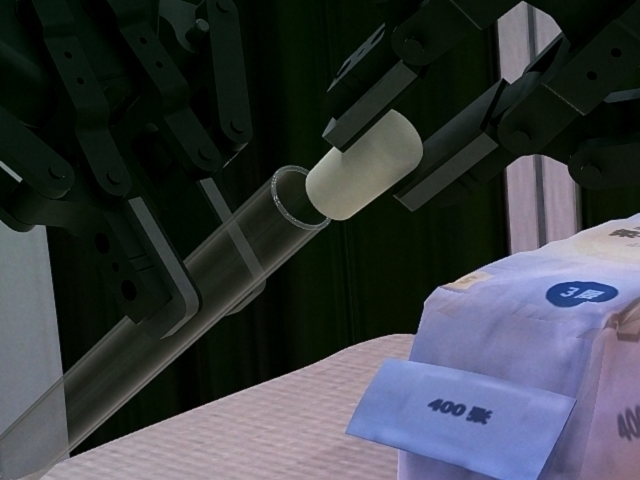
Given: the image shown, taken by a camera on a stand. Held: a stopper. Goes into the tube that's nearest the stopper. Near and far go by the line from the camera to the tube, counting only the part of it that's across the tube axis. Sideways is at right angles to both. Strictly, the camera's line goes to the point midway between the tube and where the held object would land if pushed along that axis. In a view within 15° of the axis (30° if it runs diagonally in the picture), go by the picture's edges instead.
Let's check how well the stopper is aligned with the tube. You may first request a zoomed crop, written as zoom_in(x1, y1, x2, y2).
zoom_in(200, 90, 440, 330)
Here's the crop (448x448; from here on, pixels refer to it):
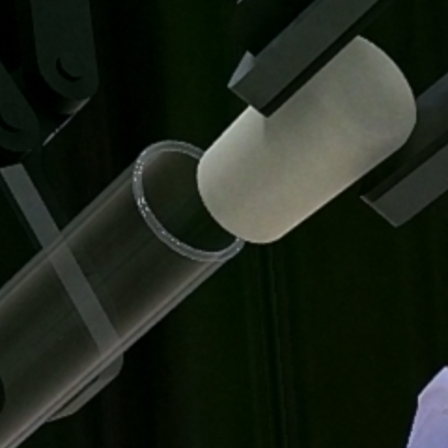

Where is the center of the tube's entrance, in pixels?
[193, 198]

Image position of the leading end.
[240, 197]

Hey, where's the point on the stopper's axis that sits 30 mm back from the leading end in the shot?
[364, 86]

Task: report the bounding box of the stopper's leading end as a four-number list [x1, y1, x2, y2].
[193, 148, 286, 246]

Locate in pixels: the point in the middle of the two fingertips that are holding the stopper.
[361, 93]

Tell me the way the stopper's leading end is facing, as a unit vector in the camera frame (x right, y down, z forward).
[-0.57, 0.50, 0.66]

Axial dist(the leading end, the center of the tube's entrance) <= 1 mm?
No

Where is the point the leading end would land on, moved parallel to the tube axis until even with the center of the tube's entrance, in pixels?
[197, 236]

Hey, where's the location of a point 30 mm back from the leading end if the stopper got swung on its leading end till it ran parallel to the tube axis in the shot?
[361, 87]

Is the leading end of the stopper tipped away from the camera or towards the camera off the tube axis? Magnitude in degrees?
Towards, 1 degree

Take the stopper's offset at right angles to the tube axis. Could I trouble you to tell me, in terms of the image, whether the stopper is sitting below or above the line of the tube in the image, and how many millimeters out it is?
Below, 4 mm

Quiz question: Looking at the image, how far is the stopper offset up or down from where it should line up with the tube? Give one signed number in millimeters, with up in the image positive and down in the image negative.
-4 mm

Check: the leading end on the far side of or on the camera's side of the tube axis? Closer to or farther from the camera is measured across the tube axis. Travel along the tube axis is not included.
Camera's side
